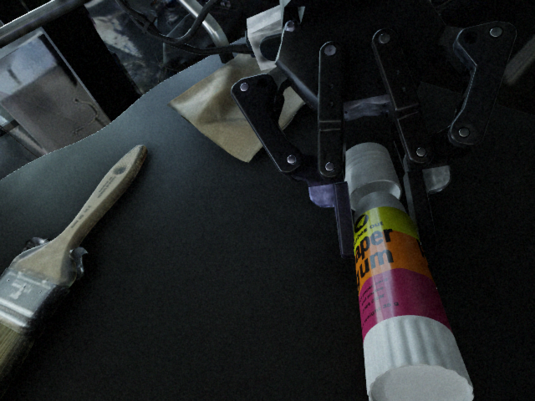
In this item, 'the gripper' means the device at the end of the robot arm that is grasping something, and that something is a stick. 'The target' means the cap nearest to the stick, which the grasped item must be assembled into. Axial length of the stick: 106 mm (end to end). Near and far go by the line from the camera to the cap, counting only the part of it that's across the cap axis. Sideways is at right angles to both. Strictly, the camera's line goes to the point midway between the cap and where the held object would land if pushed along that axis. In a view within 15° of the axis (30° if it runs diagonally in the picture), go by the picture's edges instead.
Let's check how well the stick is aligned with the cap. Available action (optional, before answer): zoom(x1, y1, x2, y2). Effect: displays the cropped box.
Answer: zoom(240, 151, 490, 401)
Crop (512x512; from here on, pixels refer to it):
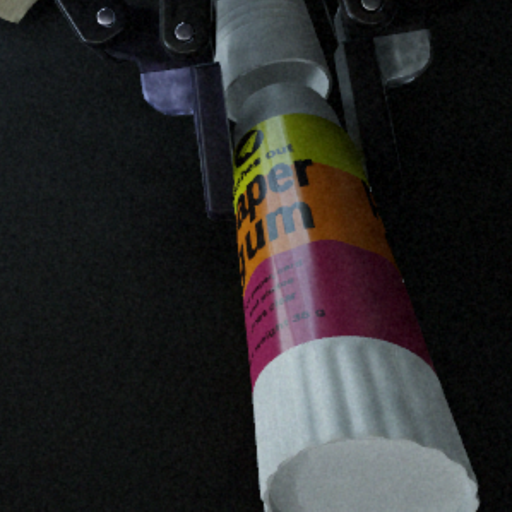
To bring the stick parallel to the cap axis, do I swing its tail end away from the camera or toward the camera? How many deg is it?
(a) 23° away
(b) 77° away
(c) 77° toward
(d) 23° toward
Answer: a
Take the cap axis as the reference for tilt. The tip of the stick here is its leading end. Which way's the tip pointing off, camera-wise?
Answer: Away from the camera.
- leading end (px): [283, 121]
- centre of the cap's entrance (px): [276, 95]
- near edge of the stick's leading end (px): [272, 83]
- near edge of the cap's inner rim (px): [267, 64]
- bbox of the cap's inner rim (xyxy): [225, 61, 328, 125]
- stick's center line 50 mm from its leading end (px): [311, 246]
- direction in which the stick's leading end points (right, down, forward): [0.14, -0.50, 0.85]
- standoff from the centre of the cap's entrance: 9.6 mm
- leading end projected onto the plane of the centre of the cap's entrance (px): [275, 94]
